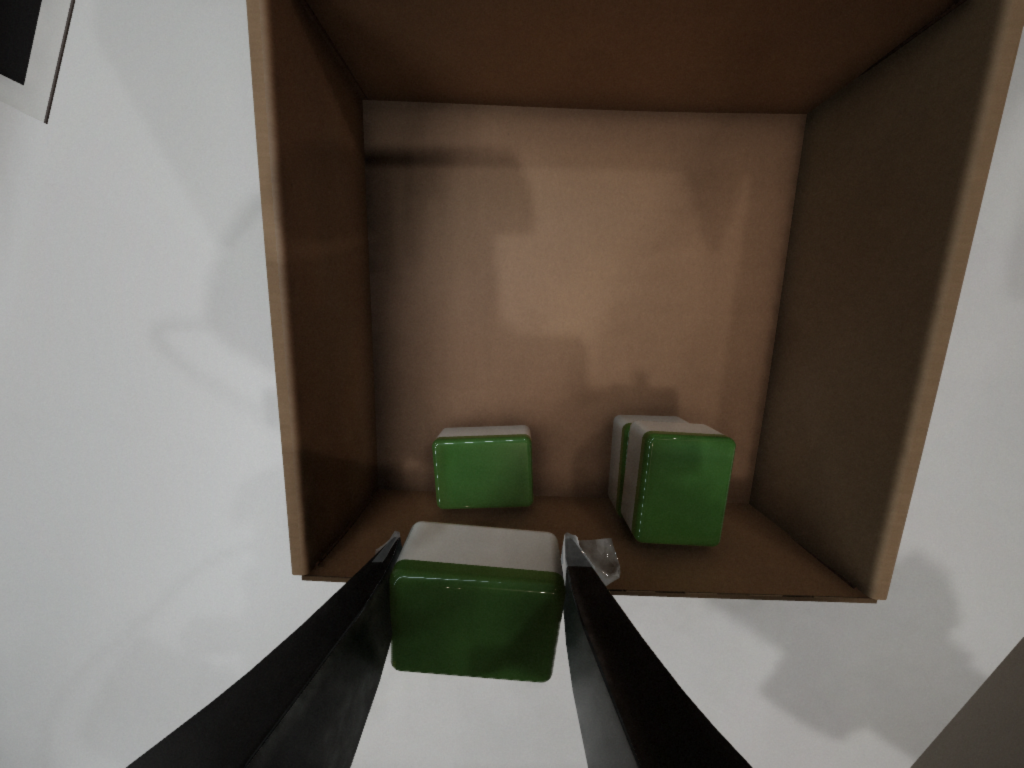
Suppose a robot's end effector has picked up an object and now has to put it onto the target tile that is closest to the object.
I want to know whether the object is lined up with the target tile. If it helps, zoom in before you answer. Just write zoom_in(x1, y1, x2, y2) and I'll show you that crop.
zoom_in(330, 340, 640, 650)
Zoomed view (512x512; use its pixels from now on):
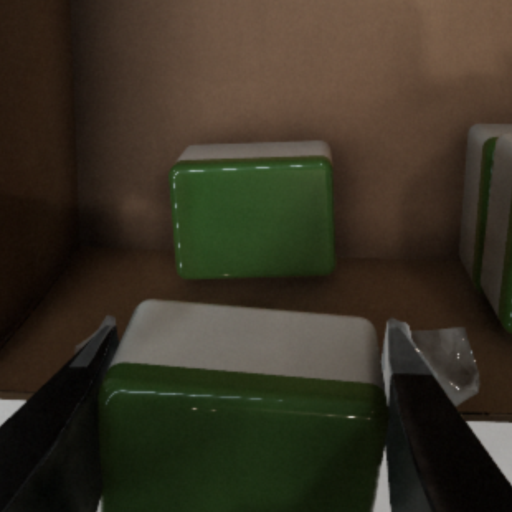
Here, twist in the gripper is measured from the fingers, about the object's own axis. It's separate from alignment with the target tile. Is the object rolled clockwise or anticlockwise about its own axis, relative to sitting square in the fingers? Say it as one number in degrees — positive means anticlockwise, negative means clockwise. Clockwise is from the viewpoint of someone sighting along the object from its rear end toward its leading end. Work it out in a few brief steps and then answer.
Across its leading end, its midline runs from (138, 364) to (364, 384)
Square in the fingers, that would run from (138, 374) to (365, 374)
So it's rolled about 6° clockwise
Answer: -6
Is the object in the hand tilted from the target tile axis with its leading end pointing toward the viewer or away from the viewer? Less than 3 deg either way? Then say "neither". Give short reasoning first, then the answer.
Leading end at (251, 374)
20 mm back along its center line: (238, 474)
If it were straight, that would be at (238, 462)
The difference has a component of 12.5 px away from the viewer
At about 5.56 px/mm, that's 12.5 / 5.56 = 2.2 mm
Its rear end leans asin(2.2 / 20) = 6° that way, so its leading end points toward the viewer
Answer: toward
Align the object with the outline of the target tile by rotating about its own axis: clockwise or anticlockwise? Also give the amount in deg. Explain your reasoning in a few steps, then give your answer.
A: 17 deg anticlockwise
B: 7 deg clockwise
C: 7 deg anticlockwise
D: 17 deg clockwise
Across its leading end, its midline runs from (138, 364) to (364, 384)
Matched to the target tile, that would run from (139, 376) to (365, 372)
So it's rolled about 7° clockwise
Answer: C
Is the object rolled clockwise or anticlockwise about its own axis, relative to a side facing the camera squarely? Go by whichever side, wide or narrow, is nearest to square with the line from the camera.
anticlockwise
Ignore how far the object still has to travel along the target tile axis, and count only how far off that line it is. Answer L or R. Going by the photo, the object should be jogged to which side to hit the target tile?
L
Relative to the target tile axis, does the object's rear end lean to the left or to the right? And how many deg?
1 deg right
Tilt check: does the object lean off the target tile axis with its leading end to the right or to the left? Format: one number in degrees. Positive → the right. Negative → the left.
-1
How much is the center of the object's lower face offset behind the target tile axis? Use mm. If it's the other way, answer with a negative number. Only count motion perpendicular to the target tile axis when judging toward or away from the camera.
9.1
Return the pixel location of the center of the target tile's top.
(252, 223)
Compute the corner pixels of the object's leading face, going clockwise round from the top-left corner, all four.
(139, 292), (375, 312), (355, 449), (137, 431)
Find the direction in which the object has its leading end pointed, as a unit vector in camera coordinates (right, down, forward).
[0.02, -0.28, 0.96]
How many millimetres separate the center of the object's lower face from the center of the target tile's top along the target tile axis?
45.2 mm
